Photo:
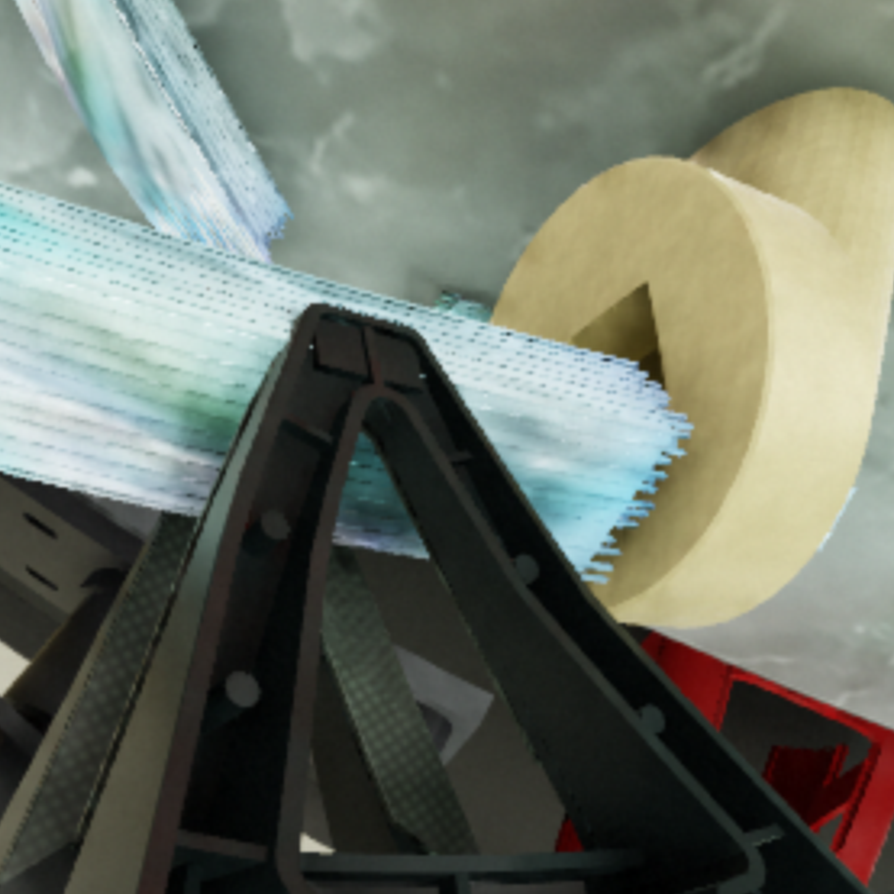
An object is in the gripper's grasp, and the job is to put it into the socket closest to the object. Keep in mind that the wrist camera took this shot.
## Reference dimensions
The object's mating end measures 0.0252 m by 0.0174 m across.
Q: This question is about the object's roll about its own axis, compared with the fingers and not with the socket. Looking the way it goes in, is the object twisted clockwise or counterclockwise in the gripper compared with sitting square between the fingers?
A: It's twisted counterclockwise in the gripper.

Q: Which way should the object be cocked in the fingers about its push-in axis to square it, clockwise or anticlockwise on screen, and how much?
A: clockwise, 24°

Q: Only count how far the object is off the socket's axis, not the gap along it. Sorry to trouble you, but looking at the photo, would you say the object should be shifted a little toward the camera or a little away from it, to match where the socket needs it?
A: away

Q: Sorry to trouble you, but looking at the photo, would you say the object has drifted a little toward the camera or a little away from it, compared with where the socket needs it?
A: toward

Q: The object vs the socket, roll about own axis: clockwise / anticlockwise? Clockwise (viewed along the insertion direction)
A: anticlockwise

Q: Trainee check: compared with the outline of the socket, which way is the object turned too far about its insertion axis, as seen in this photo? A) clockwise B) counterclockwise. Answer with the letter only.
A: B

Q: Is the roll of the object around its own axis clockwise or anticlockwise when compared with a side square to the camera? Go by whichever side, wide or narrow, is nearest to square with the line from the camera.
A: clockwise

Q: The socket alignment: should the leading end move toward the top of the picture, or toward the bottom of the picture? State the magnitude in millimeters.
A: up, 12 mm

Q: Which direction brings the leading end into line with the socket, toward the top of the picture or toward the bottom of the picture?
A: up

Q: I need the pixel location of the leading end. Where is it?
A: x=626, y=474

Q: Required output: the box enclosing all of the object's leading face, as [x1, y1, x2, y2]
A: [566, 375, 689, 581]

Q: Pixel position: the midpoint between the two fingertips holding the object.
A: x=313, y=404

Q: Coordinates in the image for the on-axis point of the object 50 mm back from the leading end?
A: x=285, y=403

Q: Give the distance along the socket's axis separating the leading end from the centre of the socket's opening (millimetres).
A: 1 mm

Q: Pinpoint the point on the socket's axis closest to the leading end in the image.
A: x=589, y=379

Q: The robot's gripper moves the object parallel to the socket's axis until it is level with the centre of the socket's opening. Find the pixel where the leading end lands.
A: x=633, y=476
